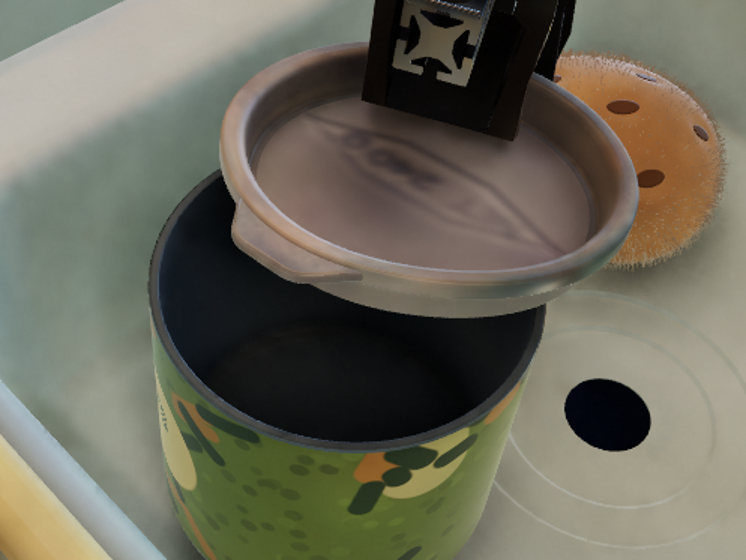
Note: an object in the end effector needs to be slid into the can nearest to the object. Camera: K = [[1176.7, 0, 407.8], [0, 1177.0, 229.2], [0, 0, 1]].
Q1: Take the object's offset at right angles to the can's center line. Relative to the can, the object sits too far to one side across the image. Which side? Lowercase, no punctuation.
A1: right
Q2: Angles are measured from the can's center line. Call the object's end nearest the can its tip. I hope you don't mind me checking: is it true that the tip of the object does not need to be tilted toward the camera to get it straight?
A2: Yes
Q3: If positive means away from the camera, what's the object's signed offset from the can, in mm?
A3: +10.2 mm
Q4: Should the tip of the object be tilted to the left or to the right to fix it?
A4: The tip should be tilted to the right.
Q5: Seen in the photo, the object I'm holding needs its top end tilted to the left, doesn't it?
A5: Yes
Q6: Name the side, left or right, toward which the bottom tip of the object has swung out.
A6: left
